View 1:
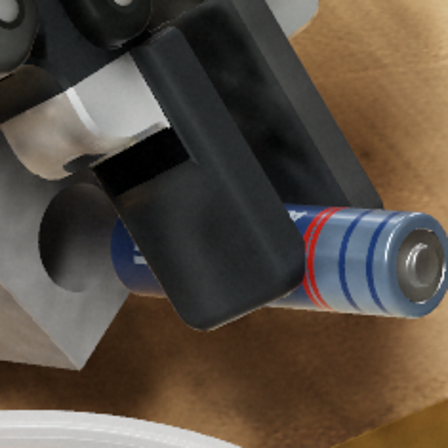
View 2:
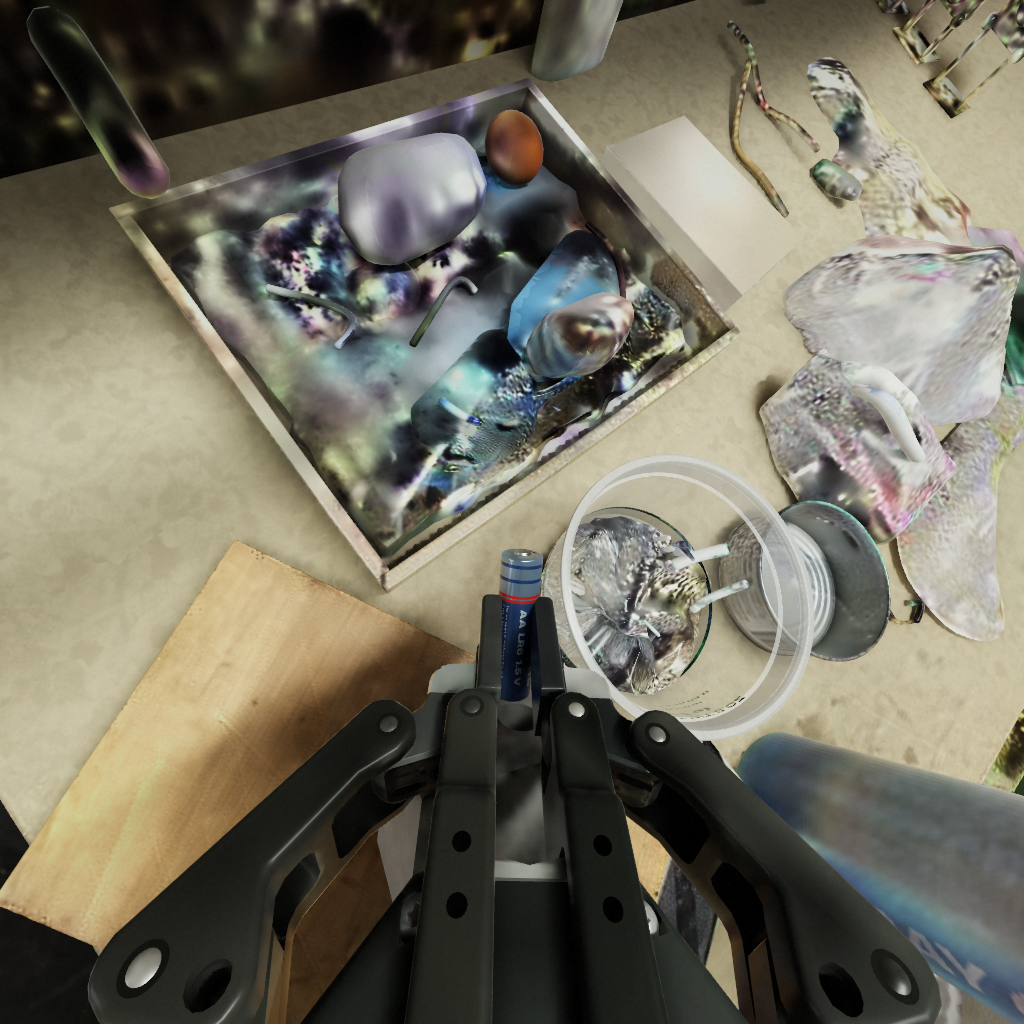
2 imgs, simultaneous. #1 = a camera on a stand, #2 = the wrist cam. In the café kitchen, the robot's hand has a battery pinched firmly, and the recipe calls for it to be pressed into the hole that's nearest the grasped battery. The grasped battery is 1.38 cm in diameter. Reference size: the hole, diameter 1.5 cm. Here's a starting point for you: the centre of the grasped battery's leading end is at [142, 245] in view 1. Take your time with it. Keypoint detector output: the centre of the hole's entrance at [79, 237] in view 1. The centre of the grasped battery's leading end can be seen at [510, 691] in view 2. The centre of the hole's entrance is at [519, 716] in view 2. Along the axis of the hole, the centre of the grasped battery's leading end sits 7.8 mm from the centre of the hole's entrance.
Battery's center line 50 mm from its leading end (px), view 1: [425, 266]
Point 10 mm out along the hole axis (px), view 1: [129, 243]
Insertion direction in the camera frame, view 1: [-0.71, -0.08, 0.70]
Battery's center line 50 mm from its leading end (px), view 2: [522, 551]
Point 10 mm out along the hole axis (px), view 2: [523, 690]
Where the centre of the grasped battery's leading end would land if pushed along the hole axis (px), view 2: [507, 711]
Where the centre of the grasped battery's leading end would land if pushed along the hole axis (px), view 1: [104, 241]
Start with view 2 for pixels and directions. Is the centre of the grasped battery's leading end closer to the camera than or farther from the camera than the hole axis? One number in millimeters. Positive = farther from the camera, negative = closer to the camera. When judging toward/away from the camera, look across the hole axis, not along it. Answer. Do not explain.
+1.8
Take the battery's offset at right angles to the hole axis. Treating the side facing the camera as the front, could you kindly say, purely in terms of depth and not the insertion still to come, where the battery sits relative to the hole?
Behind it
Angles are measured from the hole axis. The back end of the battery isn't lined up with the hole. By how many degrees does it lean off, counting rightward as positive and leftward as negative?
-4°
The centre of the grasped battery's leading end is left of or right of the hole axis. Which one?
Left
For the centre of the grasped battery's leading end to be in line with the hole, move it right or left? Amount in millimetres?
Right, 4.3 mm
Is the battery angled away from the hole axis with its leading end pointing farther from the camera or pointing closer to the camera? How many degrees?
0°
